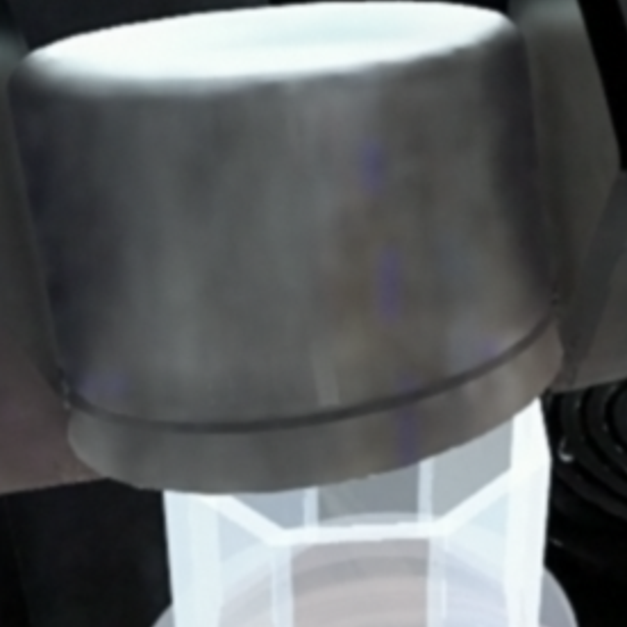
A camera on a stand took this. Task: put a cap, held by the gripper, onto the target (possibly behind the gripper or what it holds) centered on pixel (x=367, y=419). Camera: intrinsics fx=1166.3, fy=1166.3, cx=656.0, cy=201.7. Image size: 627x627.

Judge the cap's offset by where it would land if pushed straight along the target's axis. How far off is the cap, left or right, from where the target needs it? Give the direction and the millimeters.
2.4 mm left
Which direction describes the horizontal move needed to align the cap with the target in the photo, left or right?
Right
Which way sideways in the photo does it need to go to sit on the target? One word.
right
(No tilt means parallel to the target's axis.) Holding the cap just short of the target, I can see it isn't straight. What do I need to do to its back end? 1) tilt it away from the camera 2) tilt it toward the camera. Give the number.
2
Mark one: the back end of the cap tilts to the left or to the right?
left
